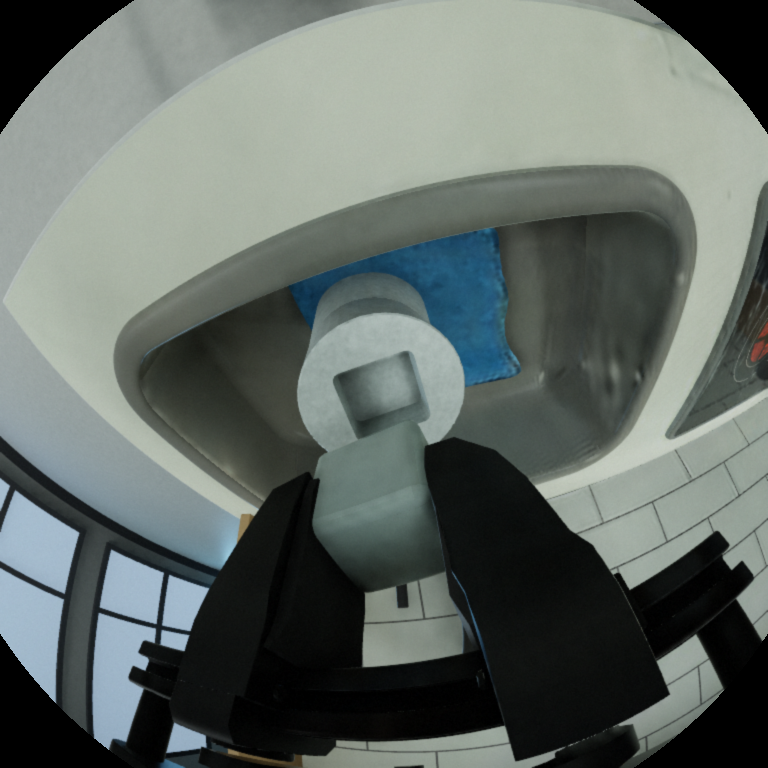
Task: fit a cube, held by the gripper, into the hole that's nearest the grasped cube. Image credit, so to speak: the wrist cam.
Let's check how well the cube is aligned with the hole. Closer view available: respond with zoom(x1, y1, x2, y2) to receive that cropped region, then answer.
zoom(230, 260, 600, 630)
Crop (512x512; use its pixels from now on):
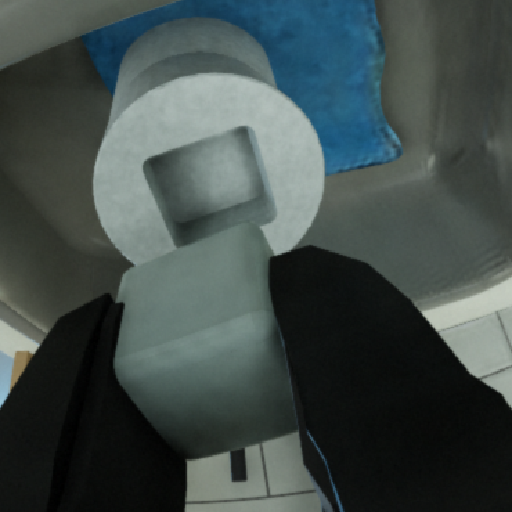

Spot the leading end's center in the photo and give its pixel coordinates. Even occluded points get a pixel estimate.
(217, 294)

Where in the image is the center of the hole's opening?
(213, 192)

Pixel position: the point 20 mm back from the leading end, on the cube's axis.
(219, 384)

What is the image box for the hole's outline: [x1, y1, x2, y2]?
[138, 122, 279, 254]

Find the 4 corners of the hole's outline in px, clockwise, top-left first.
(138, 161), (251, 122), (279, 219), (178, 254)

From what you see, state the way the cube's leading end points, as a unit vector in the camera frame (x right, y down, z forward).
[-0.01, -0.39, 0.92]

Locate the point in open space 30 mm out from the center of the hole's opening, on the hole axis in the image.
(234, 265)

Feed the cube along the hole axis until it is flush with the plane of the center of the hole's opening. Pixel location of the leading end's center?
(197, 201)

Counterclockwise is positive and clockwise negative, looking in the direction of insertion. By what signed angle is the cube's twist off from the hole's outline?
+9°

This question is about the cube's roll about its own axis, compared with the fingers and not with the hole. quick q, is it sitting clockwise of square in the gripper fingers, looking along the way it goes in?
no

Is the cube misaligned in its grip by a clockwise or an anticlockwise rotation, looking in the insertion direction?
Anticlockwise

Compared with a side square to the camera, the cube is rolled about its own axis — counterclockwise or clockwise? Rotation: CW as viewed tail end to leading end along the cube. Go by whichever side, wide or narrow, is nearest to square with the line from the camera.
Counterclockwise

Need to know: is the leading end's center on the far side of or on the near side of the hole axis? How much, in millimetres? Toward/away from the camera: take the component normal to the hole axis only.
Far side, 1 mm

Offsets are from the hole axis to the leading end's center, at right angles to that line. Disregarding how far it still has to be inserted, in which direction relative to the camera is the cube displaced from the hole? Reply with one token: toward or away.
away

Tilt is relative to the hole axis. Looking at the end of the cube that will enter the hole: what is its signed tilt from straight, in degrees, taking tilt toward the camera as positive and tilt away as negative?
-2°

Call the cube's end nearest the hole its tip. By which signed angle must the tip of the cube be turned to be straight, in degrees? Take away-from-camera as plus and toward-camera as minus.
-2°
